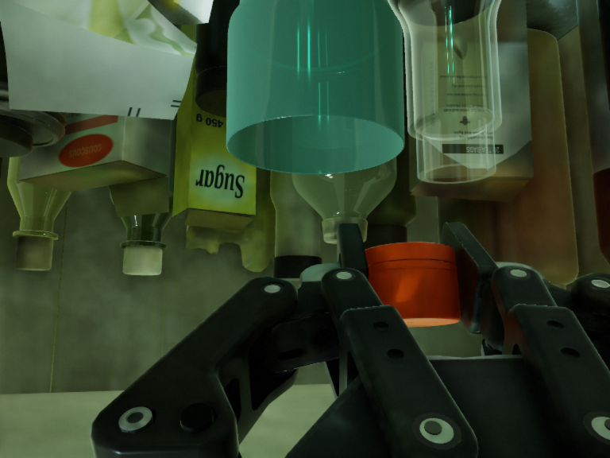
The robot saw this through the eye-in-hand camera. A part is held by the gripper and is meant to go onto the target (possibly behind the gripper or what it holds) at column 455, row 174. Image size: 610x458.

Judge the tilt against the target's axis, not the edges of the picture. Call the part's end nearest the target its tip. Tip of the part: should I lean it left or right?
Right.

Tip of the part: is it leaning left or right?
Left.

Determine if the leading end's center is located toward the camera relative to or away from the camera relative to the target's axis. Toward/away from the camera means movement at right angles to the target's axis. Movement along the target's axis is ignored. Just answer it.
Toward

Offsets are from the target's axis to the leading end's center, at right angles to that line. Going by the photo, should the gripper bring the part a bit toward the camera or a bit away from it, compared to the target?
A bit away from the camera, 8.4 mm.

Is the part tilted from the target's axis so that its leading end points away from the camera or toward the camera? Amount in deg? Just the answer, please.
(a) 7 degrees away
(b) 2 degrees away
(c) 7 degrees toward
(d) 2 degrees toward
a

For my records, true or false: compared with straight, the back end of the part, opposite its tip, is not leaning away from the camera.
True

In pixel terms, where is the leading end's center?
x=404, y=254

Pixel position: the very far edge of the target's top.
x=454, y=183

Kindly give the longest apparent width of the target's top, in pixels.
78 px

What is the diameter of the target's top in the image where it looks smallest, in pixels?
20 px

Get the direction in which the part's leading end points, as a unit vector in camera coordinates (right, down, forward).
[-0.01, -0.96, 0.28]

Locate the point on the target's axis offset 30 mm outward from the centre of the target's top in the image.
x=460, y=260

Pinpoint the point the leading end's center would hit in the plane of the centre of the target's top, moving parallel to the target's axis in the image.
x=402, y=171
